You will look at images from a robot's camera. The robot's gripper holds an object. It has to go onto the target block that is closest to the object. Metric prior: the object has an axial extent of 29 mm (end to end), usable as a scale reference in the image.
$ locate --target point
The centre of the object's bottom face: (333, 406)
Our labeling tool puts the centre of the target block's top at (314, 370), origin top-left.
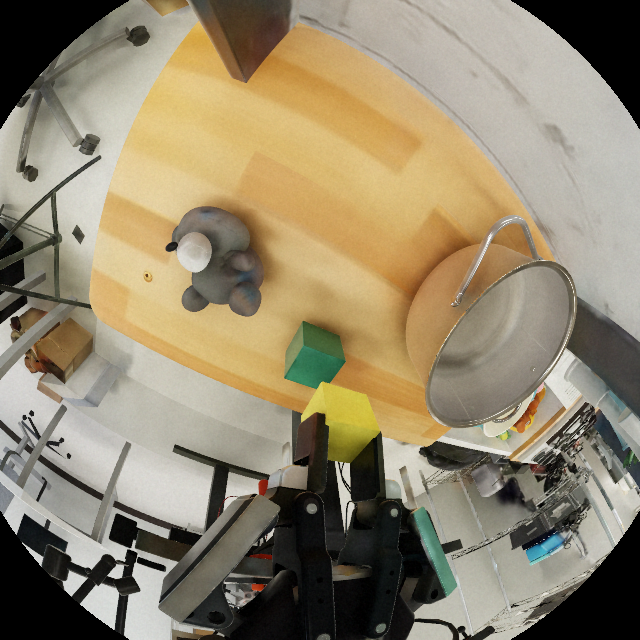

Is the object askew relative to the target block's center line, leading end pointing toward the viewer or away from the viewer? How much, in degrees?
6.3° away
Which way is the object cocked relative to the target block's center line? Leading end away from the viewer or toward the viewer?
away
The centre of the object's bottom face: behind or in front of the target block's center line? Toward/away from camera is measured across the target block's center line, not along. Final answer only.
behind
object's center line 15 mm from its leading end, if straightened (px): (336, 426)
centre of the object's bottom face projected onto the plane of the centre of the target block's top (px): (329, 379)
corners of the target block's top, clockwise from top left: (303, 344), (346, 361), (323, 392), (283, 378)
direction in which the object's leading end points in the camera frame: [-0.10, -0.40, 0.91]
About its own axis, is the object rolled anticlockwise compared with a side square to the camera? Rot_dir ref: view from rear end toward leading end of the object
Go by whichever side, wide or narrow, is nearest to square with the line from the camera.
no
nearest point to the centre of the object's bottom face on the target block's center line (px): (316, 397)
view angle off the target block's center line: 41.5°
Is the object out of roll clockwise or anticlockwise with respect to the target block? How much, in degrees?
2.2° anticlockwise
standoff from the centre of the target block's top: 23 mm
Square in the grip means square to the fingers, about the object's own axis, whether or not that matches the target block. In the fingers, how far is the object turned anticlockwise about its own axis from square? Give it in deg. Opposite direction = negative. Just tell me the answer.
2.4
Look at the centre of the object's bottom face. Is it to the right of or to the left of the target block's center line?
right
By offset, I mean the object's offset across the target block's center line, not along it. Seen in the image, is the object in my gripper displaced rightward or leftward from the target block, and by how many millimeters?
Rightward, 9 mm
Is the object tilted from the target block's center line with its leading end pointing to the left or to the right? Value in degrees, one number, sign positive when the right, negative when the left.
-2.3
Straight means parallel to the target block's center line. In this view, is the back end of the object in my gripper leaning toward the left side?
No
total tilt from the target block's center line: 6.7°
